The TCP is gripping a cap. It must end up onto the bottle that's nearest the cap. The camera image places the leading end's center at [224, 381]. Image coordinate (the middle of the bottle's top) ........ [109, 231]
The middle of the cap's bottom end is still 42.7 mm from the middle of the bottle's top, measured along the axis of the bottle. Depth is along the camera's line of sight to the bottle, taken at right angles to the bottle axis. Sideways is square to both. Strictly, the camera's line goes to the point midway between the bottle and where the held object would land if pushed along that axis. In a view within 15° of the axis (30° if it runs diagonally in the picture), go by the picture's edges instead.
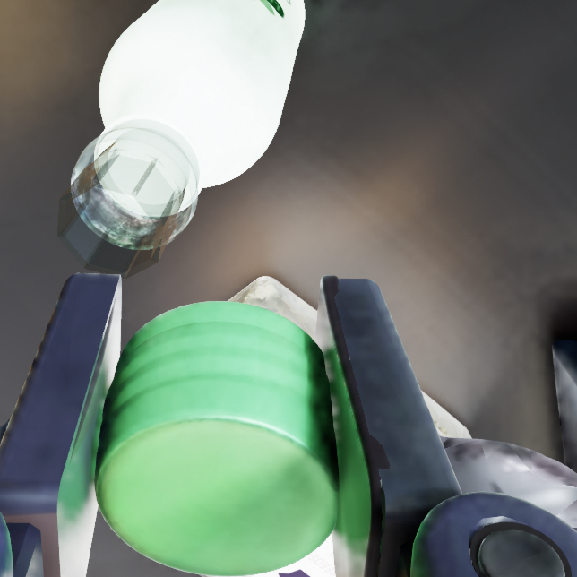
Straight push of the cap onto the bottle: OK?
No. Tilt the cap's back end 7 degrees to the left and 3 degrees further from the camera, pivoting on its leading end. Shift the cap 0.024 m to the left and 0.018 m further from the camera. Then guide it straight on.
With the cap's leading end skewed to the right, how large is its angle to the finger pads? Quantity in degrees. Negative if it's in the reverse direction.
2
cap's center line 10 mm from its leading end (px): [220, 446]
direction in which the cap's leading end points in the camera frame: [0.06, -0.50, 0.86]
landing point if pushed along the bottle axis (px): [268, 209]
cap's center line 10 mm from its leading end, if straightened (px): [208, 445]
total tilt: 7 degrees
